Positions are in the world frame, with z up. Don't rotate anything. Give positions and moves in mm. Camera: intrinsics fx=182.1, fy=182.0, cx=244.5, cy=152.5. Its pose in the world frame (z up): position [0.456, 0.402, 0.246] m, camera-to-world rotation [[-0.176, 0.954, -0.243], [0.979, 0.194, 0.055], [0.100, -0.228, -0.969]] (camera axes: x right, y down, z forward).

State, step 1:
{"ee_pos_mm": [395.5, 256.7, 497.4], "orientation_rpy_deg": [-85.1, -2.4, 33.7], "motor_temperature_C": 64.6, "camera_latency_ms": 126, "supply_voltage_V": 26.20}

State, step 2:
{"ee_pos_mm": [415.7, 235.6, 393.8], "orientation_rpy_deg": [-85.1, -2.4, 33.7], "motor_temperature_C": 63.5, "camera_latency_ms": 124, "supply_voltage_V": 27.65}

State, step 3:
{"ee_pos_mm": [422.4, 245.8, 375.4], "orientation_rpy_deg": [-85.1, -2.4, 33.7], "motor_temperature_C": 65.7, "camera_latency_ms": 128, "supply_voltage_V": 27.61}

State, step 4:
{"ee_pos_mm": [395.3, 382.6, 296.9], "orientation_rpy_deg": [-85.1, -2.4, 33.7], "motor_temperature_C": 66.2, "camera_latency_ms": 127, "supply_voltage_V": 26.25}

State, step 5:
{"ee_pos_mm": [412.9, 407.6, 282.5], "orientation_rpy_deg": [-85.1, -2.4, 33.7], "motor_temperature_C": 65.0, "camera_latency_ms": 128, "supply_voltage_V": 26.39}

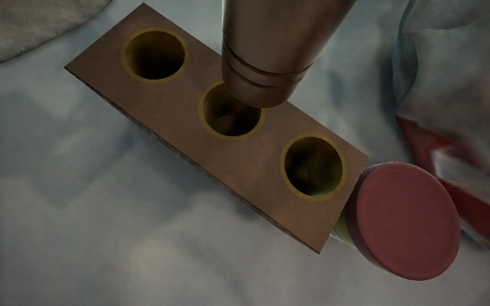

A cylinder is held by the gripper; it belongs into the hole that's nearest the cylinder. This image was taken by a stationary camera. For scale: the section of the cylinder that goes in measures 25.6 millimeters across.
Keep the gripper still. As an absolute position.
[412.9, 407.6, 282.5]
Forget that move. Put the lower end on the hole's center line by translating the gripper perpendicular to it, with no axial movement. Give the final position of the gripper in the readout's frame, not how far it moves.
[416.0, 399.7, 282.5]
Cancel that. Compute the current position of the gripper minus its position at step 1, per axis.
[17.4, 150.9, -214.9]
